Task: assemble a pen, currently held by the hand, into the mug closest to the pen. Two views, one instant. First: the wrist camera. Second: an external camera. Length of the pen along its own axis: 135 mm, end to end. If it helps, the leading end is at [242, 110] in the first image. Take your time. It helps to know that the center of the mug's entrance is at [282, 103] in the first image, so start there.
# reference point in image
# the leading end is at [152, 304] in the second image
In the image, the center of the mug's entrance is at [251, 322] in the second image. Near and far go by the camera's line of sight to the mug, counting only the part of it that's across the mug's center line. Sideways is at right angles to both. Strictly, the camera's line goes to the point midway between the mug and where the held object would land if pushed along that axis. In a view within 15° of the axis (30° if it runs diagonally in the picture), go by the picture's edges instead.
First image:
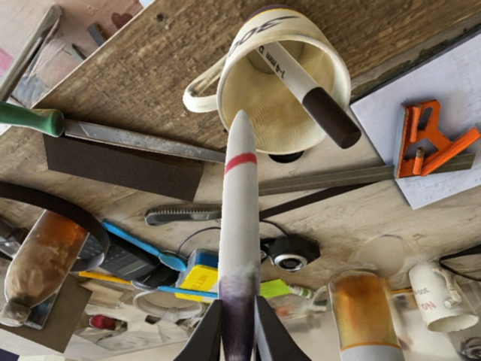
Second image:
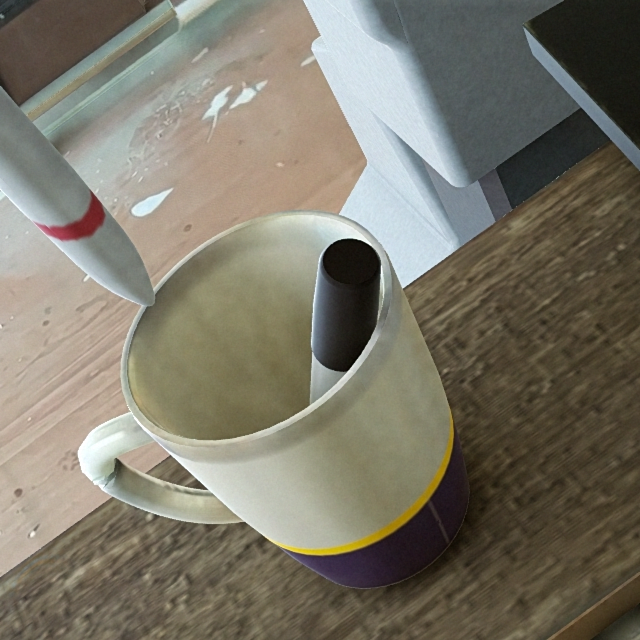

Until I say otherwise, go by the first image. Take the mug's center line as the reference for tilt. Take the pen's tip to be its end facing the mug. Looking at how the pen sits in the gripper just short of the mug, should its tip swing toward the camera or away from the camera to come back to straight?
Its tip should swing 6° away from the camera.
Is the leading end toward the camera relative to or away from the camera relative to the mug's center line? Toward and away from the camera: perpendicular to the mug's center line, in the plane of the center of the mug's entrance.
Toward
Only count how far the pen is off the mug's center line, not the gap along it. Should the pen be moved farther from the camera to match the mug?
Yes
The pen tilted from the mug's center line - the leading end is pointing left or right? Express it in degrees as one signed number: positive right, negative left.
1
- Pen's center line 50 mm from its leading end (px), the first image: [240, 173]
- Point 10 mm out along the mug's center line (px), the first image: [283, 111]
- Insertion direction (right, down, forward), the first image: [0.01, -0.71, 0.70]
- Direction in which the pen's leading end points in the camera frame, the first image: [0.01, -0.78, 0.62]
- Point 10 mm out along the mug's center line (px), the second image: [236, 300]
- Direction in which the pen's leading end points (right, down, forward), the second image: [0.39, 0.52, 0.76]
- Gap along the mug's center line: 12.9 mm
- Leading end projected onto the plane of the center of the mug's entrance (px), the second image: [173, 331]
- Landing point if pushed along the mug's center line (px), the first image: [242, 99]
